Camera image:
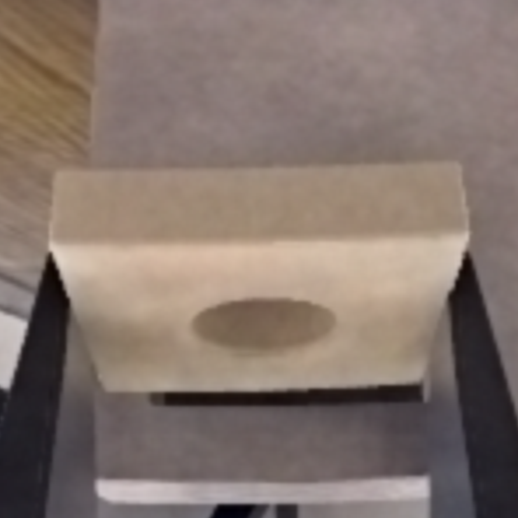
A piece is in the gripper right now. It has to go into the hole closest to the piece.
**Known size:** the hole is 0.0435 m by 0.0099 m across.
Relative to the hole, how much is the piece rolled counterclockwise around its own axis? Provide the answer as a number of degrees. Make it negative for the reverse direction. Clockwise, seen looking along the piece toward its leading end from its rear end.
1

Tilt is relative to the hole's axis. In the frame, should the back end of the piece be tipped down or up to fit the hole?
down

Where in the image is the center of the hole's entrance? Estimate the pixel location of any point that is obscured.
(298, 373)

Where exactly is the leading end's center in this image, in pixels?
(261, 360)

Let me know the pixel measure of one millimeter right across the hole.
6.9

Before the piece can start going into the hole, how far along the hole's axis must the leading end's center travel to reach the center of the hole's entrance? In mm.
Unclear from nearly end-on: about 3 to 21 mm. A look from the side would help.

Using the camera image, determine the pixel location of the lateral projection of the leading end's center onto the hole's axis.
(301, 354)

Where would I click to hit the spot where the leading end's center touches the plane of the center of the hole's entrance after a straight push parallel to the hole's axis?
(262, 378)
